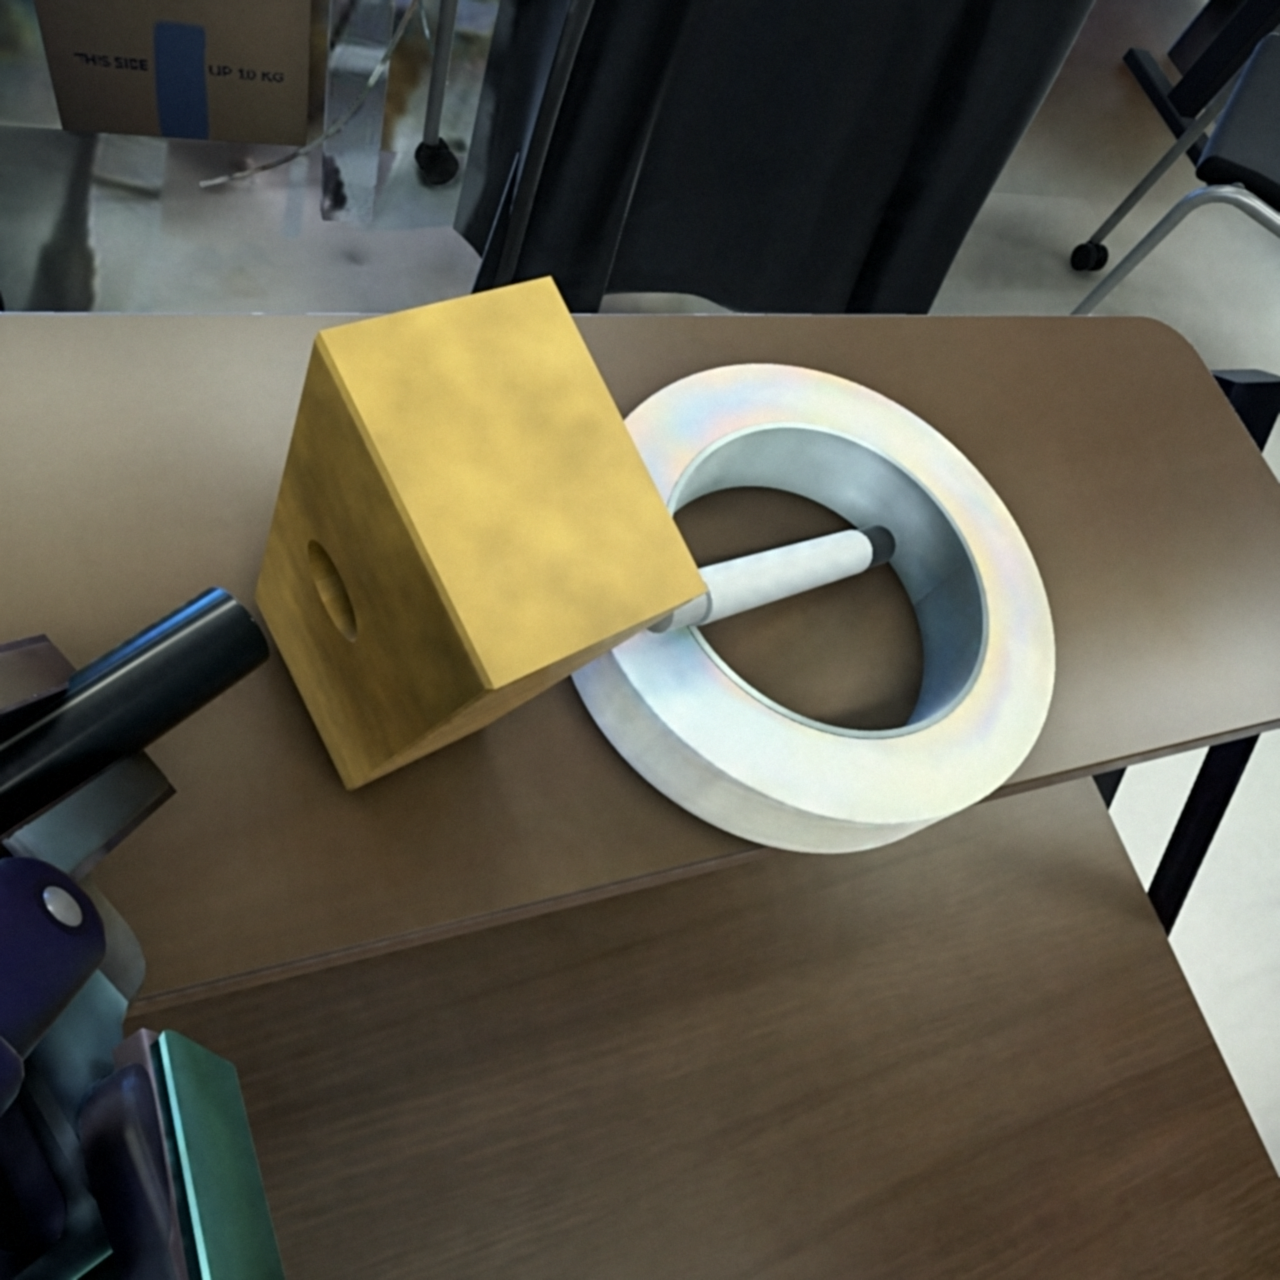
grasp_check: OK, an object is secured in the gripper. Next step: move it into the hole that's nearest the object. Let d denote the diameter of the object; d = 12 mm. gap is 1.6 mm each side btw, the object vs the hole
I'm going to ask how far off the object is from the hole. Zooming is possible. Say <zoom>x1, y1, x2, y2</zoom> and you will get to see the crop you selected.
<zoom>0, 310, 500, 810</zoom>
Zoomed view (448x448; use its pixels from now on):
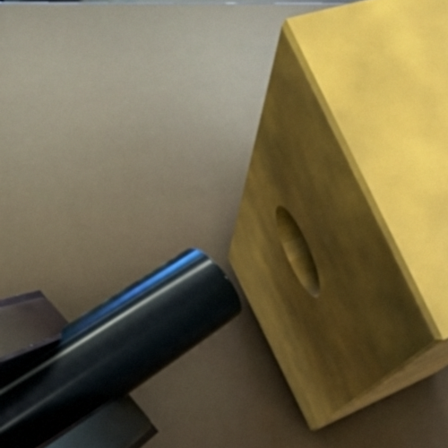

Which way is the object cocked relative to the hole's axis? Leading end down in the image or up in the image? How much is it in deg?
Up, 13°

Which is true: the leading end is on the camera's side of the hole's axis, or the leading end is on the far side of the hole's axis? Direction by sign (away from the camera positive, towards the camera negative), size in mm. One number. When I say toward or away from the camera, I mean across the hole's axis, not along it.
-2

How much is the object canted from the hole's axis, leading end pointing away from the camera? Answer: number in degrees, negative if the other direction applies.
10

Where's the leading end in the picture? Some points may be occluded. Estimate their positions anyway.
(214, 281)

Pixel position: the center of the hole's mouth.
(297, 251)

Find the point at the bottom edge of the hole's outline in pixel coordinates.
(316, 297)

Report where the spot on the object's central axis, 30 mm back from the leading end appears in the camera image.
(17, 413)

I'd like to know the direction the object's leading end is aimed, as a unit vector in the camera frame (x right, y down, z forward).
[0.60, -0.56, 0.57]

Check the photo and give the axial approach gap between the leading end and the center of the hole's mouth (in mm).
13 mm

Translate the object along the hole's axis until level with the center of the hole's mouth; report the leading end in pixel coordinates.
(300, 249)
